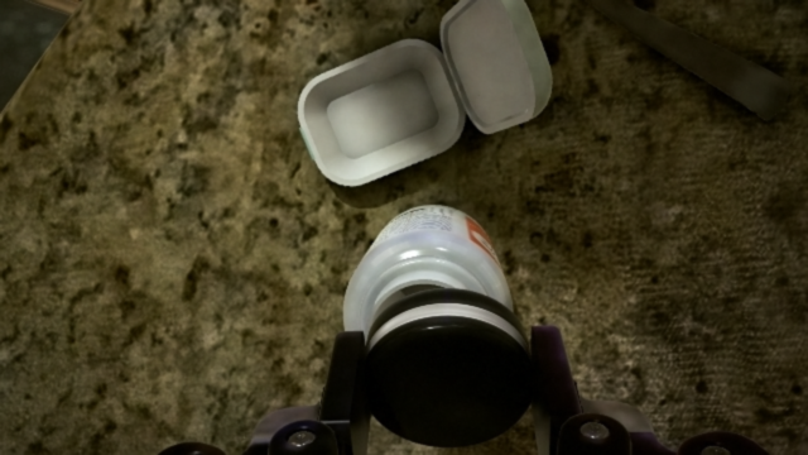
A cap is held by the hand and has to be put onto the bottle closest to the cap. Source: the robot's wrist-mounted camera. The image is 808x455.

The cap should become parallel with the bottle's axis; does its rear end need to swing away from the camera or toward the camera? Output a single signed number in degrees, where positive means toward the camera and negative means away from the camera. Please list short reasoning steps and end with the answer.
If it were straight, the cap would be seen about 17° from end-on
It's seen about 44° from end-on
Its rear end leans 44 - 17 = 27° away from the camera, so its leading end points toward the camera
So: 27
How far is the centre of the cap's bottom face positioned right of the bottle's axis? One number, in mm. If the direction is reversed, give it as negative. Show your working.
Leading end at (446, 350), bottle at (424, 338)
Gap along the axis ≈ 10.3 mm
Pushed straight on, it lands at (447, 338)
Its miss has a component of 22.5 px right
Scale that way ≈ 3.83 px/mm
Offset = 22.5 / 3.83 = 5.9 mm
So: 5.9
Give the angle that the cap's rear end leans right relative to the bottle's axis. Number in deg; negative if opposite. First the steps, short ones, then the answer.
Leading end at (446, 350)
10 mm back along its center line: (447, 379)
If it were straight, that would be at (446, 363)
The difference has a component of 1.7 px right
At about 4.28 px/mm, that's 1.7 / 4.28 = 0.4 mm
Its rear end leans asin(0.4 / 10) = 2° that way, so its leading end points left
So: 2
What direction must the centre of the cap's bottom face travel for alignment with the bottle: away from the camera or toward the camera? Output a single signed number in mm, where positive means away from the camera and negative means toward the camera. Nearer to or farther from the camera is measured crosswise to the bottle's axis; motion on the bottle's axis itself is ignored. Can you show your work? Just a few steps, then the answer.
Leading end at (446, 350), bottle at (424, 338)
Gap along the axis ≈ 10.3 mm
Pushed straight on, it lands at (447, 338)
Its miss has a component of 2.1 px toward the camera
Scale that way ≈ 3.72 px/mm
Offset = 2.1 / 3.72 = 0.6 mm
So: 0.6
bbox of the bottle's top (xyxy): [365, 280, 484, 396]
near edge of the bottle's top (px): (428, 279)
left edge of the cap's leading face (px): (366, 346)
